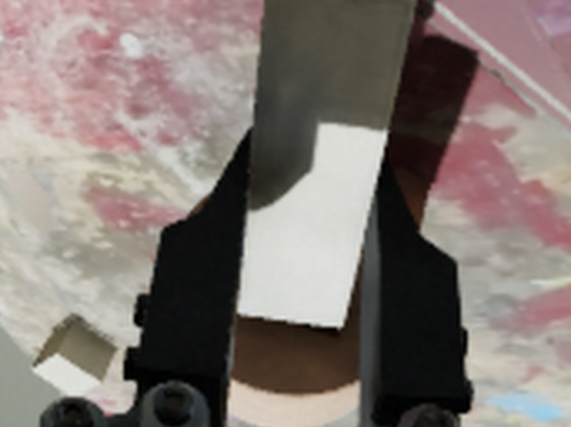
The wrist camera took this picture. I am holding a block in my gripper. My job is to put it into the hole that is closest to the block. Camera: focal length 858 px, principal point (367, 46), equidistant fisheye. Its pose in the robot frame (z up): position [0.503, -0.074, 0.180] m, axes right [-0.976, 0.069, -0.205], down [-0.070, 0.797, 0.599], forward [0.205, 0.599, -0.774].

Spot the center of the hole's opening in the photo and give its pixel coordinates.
(294, 275)

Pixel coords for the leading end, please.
(294, 286)

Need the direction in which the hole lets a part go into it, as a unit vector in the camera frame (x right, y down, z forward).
[-0.13, 0.60, 0.79]

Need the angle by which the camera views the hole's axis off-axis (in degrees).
22

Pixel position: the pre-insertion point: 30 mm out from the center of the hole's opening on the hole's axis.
(303, 217)

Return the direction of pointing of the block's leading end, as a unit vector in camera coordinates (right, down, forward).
[-0.15, 0.79, 0.59]

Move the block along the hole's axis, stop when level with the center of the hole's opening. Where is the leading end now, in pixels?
(293, 293)

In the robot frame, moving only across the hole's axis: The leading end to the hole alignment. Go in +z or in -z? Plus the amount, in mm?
4.3 mm -z

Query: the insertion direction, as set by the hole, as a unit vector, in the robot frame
[0.25, 0.94, -0.22]

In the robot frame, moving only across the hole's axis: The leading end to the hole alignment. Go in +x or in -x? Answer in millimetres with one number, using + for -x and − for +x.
-0.8

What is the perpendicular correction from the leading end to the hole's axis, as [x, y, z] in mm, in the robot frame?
[0.8, -1.2, -4.3]

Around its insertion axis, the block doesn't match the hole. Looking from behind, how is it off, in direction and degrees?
Counter-clockwise by 9°

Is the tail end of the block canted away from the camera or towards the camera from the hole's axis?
Away

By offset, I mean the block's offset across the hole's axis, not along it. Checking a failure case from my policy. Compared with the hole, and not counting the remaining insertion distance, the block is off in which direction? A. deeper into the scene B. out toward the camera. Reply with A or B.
B
